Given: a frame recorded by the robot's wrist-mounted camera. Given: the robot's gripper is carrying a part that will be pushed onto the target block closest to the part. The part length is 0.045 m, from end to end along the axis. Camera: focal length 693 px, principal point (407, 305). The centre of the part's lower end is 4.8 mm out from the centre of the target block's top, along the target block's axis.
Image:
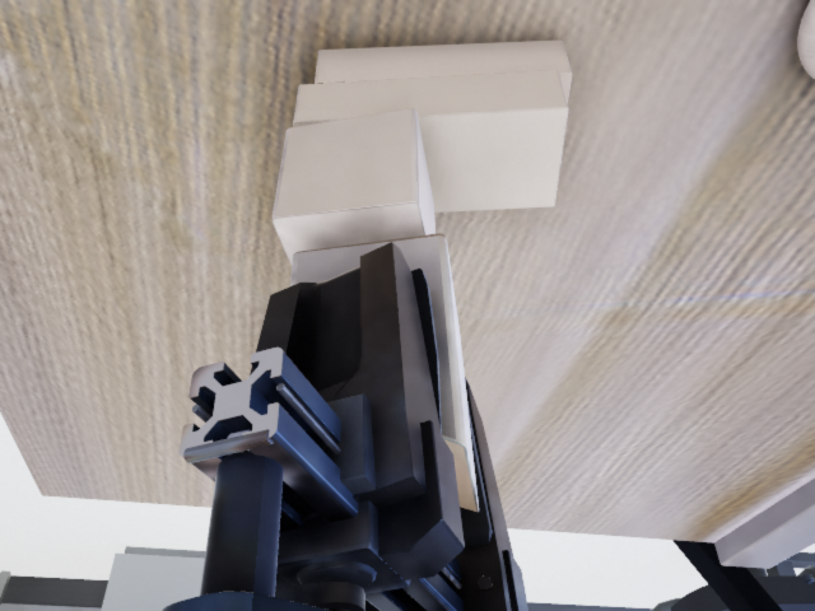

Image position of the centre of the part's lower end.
(380, 292)

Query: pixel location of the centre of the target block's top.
(360, 262)

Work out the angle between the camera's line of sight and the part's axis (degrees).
49

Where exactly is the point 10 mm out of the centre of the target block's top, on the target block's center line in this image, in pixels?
(358, 300)

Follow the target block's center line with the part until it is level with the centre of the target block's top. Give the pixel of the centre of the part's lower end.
(380, 274)

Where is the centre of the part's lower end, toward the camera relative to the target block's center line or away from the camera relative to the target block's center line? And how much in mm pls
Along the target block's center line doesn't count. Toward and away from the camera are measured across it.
3 mm away

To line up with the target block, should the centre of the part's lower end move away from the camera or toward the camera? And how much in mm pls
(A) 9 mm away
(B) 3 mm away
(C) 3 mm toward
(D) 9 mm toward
C

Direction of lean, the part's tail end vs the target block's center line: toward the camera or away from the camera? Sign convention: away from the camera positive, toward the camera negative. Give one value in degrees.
-1

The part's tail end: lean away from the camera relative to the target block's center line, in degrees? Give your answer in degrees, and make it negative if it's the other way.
-1

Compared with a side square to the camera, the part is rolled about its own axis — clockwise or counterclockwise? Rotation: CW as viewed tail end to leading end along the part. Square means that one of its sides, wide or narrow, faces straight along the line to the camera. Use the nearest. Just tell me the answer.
Counterclockwise
